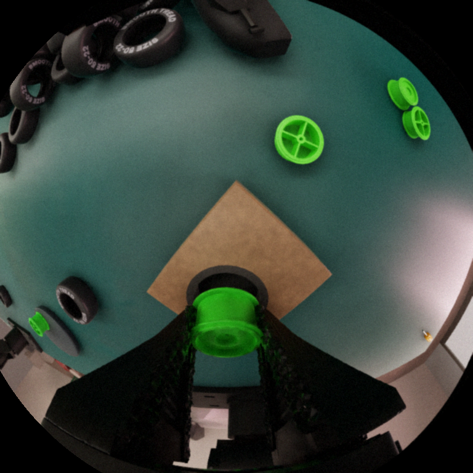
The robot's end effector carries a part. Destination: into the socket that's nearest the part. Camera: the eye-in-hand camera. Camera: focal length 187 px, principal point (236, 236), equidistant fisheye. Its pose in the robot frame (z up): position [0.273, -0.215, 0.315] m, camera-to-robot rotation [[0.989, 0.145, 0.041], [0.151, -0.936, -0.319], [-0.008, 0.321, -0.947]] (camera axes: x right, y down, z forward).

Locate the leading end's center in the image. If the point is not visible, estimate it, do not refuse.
(225, 308)
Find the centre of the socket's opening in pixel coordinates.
(226, 301)
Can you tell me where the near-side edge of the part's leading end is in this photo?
(228, 285)
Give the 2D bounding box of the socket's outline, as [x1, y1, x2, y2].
[193, 272, 260, 324]
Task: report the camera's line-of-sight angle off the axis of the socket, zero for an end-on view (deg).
39
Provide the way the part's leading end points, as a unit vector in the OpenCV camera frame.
[-0.05, -0.49, 0.87]
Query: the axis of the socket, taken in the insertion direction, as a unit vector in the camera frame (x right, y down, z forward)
[0.01, -0.32, 0.95]
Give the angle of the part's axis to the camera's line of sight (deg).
51
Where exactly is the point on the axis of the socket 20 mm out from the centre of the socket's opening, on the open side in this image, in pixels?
(224, 328)
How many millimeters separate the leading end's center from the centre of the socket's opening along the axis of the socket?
4 mm
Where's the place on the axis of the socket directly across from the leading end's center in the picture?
(226, 306)
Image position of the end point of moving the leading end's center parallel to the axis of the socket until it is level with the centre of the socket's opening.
(226, 302)
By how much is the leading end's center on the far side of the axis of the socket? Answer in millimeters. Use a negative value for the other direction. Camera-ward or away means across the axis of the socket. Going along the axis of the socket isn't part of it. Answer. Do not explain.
1
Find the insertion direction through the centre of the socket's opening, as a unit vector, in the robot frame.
[0.00, 0.00, -1.00]
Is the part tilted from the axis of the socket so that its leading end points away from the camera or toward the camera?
toward
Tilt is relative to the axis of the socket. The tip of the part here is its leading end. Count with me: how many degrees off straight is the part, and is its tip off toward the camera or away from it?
10 degrees, toward the camera.
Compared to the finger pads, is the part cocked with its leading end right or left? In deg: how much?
0°
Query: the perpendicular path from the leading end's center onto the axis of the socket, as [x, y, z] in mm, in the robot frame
[0.2, 0.9, 0.0]
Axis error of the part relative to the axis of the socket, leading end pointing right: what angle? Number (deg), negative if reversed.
-4
